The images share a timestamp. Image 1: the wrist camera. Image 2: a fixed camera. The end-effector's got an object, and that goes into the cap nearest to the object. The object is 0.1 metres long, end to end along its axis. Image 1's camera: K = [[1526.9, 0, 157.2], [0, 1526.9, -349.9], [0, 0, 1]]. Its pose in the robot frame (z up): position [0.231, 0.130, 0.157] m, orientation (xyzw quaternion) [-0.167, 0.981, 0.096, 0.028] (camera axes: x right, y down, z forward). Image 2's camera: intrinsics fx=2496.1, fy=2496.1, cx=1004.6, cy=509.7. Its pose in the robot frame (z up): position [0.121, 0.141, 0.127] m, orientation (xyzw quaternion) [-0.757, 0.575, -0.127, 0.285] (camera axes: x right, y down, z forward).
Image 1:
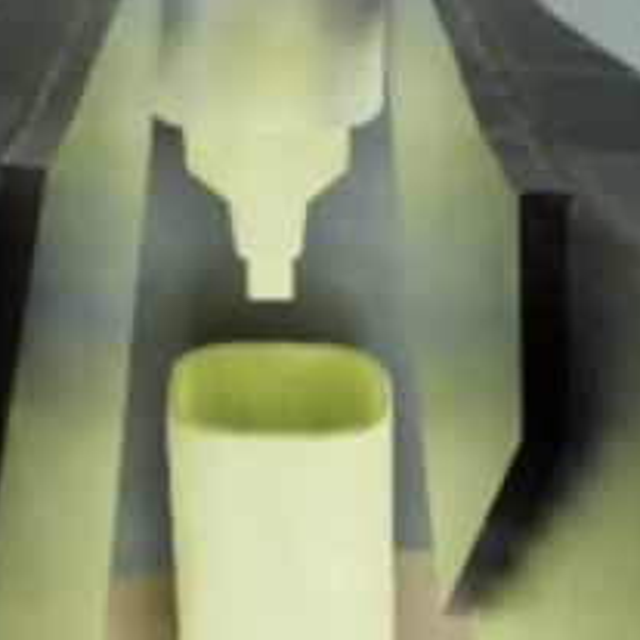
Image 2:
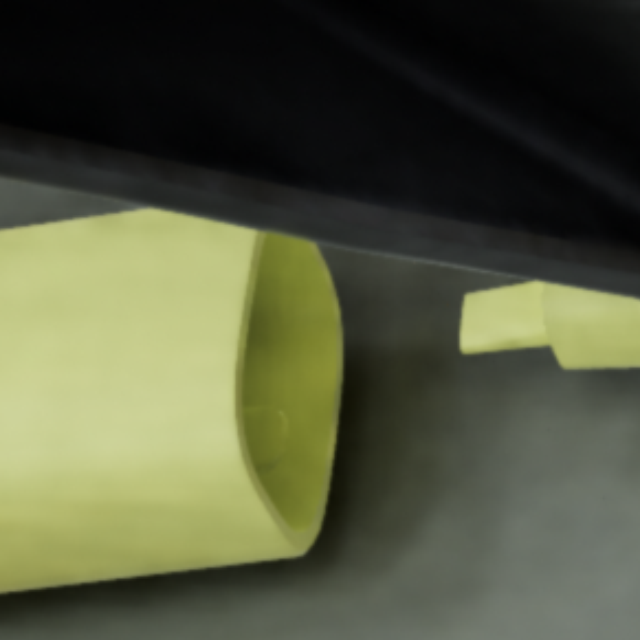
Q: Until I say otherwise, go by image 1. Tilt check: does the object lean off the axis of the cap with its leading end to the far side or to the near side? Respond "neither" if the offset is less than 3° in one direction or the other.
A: neither
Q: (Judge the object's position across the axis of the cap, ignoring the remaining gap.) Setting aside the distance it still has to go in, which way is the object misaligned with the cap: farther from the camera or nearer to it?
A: Nearer
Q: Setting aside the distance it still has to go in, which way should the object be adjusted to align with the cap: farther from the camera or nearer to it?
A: Farther
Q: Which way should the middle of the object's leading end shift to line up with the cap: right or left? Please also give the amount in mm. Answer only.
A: Right, 1 mm
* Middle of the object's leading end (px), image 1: [270, 296]
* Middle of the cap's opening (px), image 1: [278, 387]
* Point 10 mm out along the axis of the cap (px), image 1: [275, 302]
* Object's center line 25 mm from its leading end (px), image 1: [264, 74]
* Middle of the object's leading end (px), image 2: [464, 323]
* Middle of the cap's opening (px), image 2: [292, 370]
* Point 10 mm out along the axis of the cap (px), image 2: [444, 350]
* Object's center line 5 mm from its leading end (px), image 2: [542, 312]
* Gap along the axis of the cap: 12 mm
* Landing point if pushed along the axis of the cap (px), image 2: [283, 348]
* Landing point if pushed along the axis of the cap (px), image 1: [273, 398]
